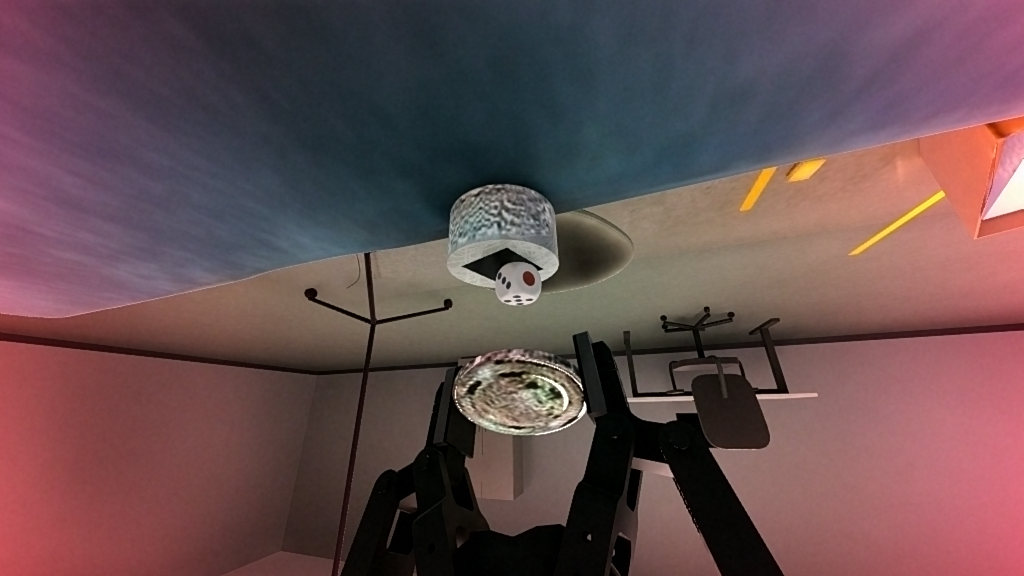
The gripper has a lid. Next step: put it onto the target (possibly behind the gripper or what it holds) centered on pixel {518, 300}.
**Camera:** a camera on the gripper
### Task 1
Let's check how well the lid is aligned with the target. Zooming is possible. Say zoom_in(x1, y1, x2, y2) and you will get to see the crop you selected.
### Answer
zoom_in(400, 230, 630, 460)
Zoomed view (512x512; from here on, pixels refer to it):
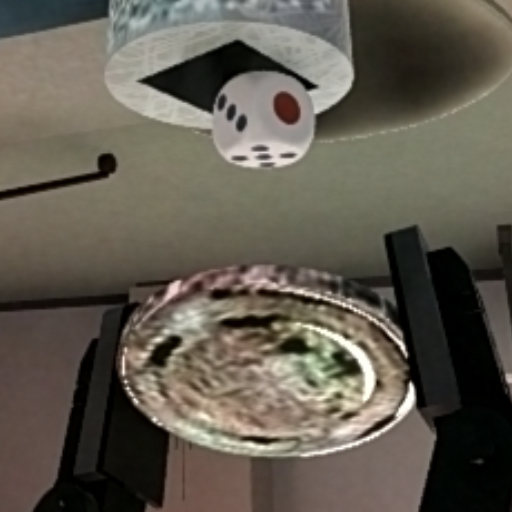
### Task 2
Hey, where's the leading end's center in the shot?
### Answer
[269, 364]
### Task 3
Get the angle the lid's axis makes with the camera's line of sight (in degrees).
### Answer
57
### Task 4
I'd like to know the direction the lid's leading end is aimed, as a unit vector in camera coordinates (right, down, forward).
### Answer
[0.04, -0.61, 0.79]
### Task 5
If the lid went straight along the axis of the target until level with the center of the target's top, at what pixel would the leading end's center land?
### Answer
[264, 157]
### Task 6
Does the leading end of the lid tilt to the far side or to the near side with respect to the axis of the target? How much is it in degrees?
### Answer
31 deg to the far side
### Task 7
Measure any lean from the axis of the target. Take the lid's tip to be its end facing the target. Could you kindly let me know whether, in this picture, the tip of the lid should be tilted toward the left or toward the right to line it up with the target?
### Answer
The tip should be tilted toward the left.
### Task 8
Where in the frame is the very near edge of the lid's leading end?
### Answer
[271, 264]
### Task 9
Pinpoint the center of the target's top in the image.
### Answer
[263, 157]
